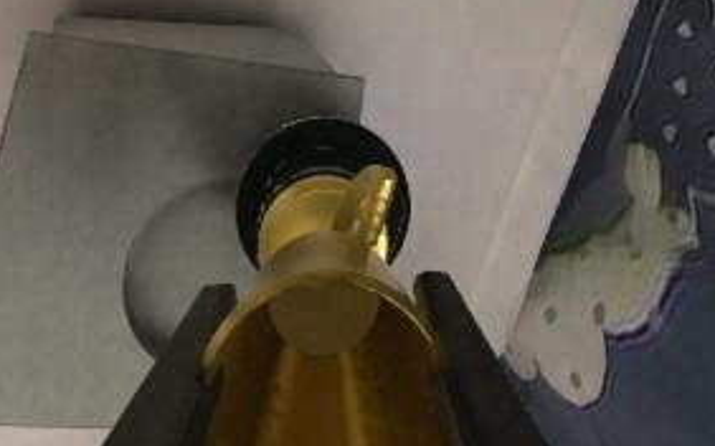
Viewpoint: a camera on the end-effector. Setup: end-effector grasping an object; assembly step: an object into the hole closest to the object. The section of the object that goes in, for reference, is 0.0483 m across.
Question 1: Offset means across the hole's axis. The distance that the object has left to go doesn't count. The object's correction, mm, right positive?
-27.0 mm
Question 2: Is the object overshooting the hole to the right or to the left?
right
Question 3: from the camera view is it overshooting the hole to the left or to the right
to the right
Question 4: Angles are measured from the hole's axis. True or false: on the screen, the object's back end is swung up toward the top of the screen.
False
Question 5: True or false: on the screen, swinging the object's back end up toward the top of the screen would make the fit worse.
False
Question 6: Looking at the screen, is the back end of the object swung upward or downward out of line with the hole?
downward
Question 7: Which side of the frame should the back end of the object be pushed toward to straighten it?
Right
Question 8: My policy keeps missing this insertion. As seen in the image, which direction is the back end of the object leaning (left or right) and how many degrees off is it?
Left, 10 degrees
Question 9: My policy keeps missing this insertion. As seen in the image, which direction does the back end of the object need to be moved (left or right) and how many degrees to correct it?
Right, 10 degrees
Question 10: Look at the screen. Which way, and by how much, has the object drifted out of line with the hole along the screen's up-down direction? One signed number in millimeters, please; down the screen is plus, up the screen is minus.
-20.5 mm
